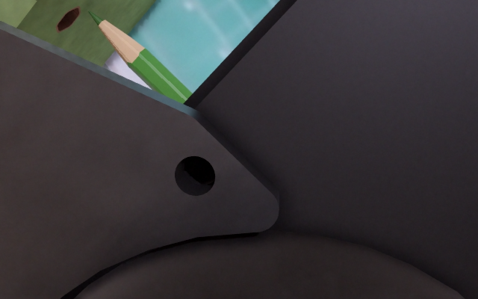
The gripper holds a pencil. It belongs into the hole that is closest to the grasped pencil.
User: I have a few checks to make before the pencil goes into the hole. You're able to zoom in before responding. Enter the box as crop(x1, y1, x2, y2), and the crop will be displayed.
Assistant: crop(40, 0, 170, 130)
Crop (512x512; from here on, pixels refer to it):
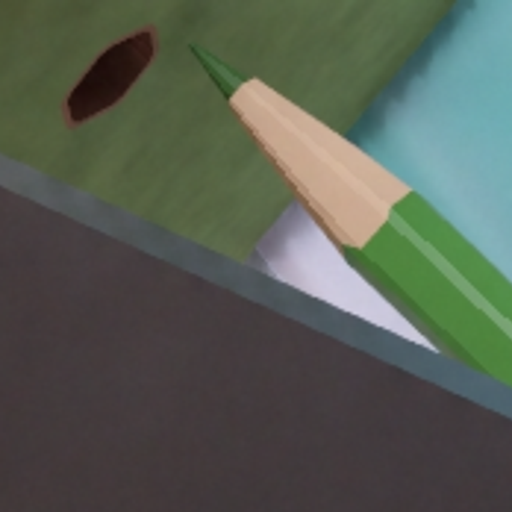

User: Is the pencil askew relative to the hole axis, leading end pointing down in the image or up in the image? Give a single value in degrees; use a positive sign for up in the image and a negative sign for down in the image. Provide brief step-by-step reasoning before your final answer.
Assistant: Leading end at (191, 44)
30 mm back along its center line: (477, 318)
If it were straight, that would be at (481, 315)
The difference has a component of 4.7 px down in the image
At about 12.75 px/mm, that's 4.7 / 12.75 = 0.4 mm
Its back end leans asin(0.4 / 30) = 1° that way, so its leading end points up in the image
Answer: 1

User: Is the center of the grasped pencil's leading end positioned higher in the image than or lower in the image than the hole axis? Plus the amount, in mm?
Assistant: Higher, 6.0 mm

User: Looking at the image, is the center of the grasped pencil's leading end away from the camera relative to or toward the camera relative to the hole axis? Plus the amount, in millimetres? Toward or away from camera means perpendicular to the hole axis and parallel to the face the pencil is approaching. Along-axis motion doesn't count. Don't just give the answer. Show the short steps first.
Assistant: Leading end at (191, 44), hole at (111, 77)
Gap along the axis ≈ 2.0 mm
Pushed straight in, it lands at (171, 25)
Its miss has a component of 8.5 px away from the camera
Scale that way ≈ 4.8 px/mm
Offset = 8.5 / 4.8 = 1.8 mm
Answer: Away, 1.8 mm
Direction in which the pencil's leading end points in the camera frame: [-0.72, -0.69, -0.08]
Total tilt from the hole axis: 1°
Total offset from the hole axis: 6.3 mm
